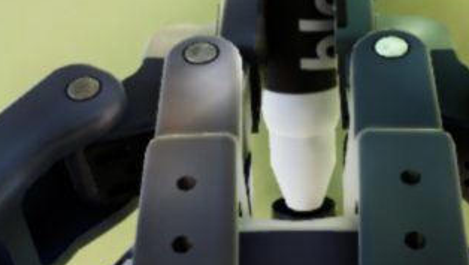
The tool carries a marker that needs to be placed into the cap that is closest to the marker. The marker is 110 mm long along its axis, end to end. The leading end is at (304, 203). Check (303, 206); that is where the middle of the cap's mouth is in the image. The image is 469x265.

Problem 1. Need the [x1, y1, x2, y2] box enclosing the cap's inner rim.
[271, 195, 335, 218]

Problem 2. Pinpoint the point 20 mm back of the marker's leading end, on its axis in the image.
(301, 120)

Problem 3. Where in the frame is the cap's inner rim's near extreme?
(304, 218)

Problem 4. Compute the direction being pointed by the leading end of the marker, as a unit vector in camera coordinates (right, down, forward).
[0.06, 0.95, 0.30]

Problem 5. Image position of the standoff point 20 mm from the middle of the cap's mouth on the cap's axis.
(299, 121)

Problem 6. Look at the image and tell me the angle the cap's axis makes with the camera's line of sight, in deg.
69

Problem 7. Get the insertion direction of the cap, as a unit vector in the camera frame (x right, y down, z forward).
[0.07, 0.97, 0.21]

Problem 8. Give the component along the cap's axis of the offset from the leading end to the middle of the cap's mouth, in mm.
1.3

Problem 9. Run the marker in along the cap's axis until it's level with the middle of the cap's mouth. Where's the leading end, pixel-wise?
(304, 208)

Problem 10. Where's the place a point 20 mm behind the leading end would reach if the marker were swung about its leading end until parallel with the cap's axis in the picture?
(300, 117)

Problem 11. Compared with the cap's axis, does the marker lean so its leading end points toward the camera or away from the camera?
away

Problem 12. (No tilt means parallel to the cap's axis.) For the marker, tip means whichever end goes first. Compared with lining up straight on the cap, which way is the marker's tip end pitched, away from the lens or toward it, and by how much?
Away from the lens, 5°

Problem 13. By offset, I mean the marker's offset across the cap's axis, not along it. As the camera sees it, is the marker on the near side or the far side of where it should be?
the near side

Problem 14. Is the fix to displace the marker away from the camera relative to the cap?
Yes

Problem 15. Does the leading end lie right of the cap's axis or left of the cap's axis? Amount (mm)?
0.3 mm right
